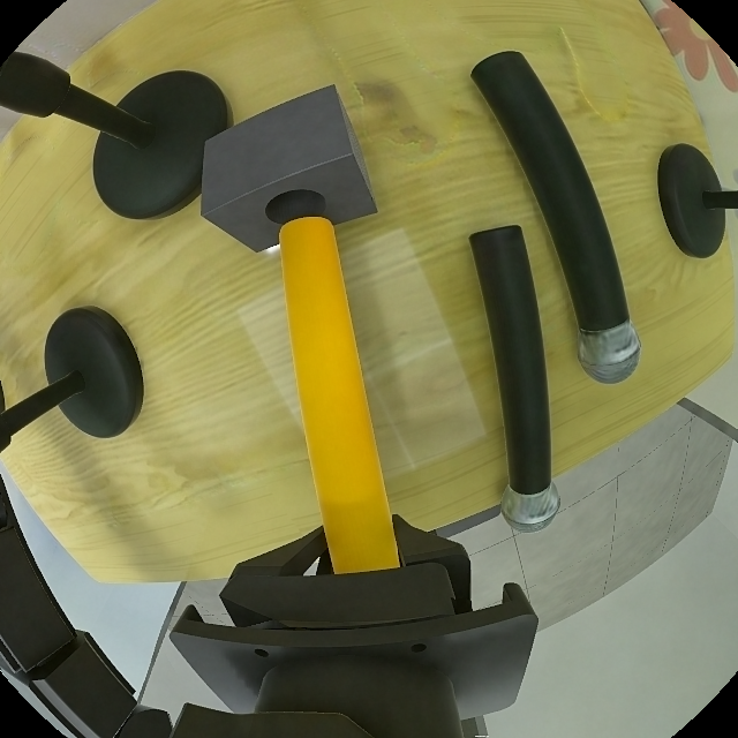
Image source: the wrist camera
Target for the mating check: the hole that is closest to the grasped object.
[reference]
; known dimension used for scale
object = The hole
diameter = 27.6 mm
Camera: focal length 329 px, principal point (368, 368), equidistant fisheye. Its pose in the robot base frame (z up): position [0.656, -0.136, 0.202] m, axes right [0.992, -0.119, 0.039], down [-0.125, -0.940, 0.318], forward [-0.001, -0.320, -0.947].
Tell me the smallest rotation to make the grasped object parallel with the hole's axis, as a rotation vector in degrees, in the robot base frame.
[-8, 0, 2]

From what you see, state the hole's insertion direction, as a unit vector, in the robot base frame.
[-0.07, 0.91, -0.40]

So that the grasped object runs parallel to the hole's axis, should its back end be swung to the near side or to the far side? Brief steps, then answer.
If it were straight, the grasped object would be seen about 58° from end-on
It's seen about 67° from end-on
Its back end leans 67 - 58 = 9° to the far side, so its leading end points to the near side
So: Near side

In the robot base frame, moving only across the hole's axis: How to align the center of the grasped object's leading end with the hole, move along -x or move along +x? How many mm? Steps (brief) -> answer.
Move right ≈ -3.1 mm, along [0.99, 0.01, -0.14]
Move to the far side ≈ -5.5 mm, along [-0.12, -0.41, -0.90]
x: -3.1 × 0.99 + -5.5 × -0.12 = -2.4 mm
So: -x, 2.4 mm

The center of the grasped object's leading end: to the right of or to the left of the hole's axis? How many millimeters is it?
Right, 3.1 mm

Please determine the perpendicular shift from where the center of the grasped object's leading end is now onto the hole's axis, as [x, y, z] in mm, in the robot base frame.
[-2.4, 2.2, 5.4]

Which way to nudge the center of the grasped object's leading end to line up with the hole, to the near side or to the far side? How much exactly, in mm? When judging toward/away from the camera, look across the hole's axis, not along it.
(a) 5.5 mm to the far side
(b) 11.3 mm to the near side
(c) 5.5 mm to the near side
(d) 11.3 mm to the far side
c

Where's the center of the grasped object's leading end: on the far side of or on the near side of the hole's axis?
Far side

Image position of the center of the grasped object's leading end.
(305, 226)

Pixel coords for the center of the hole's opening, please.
(296, 208)

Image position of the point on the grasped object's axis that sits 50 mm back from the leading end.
(321, 333)

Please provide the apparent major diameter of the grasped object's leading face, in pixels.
52 px

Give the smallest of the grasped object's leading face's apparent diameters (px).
20 px

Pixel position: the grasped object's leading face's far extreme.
(306, 235)

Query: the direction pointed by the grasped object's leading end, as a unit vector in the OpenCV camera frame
[-0.17, -0.98, -0.06]

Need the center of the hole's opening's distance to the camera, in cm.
15.3 cm

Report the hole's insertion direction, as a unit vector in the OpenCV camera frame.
[-0.19, -0.98, 0.09]

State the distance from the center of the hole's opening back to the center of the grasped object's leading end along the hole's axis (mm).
7.0 mm

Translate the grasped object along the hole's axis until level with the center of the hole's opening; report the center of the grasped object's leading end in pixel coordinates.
(303, 213)

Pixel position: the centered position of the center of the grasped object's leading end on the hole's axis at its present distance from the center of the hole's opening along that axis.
(297, 220)
